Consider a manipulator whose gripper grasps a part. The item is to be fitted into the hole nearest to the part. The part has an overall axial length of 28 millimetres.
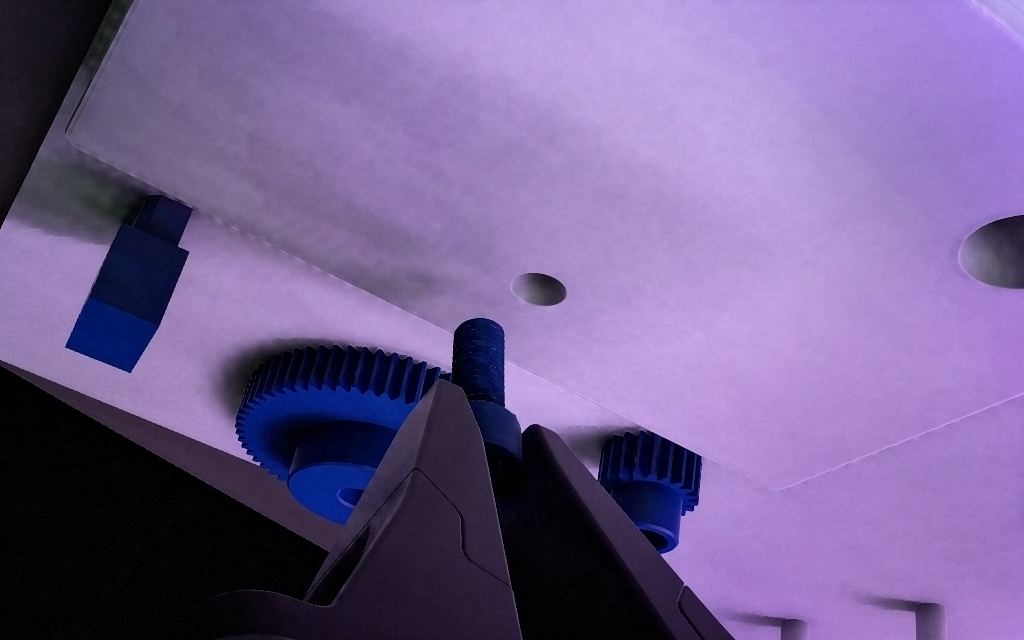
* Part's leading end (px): (479, 336)
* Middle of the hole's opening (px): (538, 290)
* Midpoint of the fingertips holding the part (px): (489, 422)
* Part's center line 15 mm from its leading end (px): (477, 404)
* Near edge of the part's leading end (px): (481, 316)
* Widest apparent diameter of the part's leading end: 51 px
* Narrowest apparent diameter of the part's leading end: 37 px
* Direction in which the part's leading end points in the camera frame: [0.00, -0.67, 0.74]
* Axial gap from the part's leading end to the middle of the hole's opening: 11.1 mm
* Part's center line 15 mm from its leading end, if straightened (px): (461, 418)
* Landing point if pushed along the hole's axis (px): (491, 279)
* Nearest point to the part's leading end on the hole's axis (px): (528, 346)
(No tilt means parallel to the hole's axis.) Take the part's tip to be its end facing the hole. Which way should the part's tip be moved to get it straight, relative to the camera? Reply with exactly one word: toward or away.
toward
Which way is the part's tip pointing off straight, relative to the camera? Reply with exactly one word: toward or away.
away
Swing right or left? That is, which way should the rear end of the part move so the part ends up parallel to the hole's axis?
Left
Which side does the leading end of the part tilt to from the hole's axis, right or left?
Left
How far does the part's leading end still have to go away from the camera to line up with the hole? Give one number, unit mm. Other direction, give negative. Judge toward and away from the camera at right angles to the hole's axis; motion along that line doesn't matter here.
0.3
